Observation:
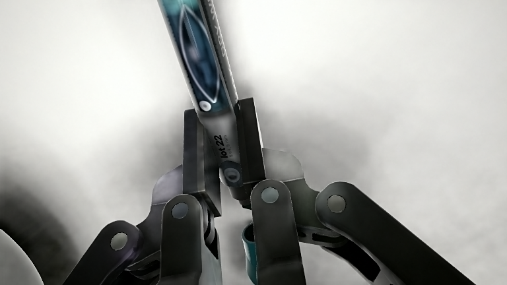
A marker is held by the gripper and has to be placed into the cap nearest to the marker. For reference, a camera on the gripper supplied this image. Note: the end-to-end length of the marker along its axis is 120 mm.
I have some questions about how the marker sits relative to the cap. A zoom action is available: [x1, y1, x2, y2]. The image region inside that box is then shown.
[200, 110, 350, 260]
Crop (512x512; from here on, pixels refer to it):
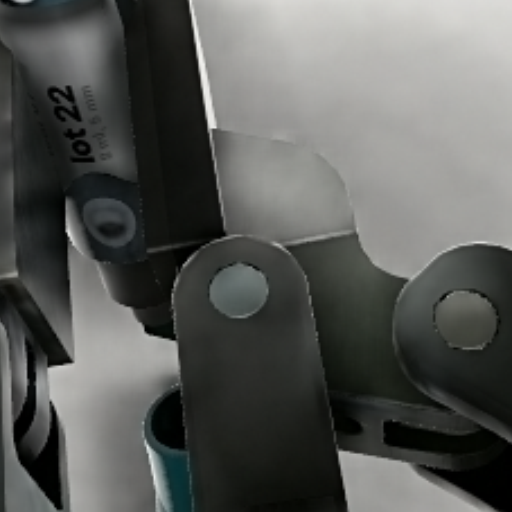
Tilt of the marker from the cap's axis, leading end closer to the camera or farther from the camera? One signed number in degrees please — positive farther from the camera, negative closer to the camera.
11.9
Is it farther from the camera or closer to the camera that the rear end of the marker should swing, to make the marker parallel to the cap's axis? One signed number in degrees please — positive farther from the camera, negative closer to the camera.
11.9
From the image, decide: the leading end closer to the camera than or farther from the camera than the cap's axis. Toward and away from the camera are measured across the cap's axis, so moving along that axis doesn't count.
closer
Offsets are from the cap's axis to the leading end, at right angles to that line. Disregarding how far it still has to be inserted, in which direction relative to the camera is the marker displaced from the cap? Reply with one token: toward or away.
toward
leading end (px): (171, 332)
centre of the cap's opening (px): (194, 415)
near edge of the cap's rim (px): (204, 447)
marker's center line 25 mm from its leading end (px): (135, 211)
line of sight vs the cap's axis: 47.4°
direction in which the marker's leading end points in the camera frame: [0.18, 0.75, 0.64]
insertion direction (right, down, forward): [0.24, 0.85, 0.47]
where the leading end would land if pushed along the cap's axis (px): (201, 425)
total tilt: 11.9°
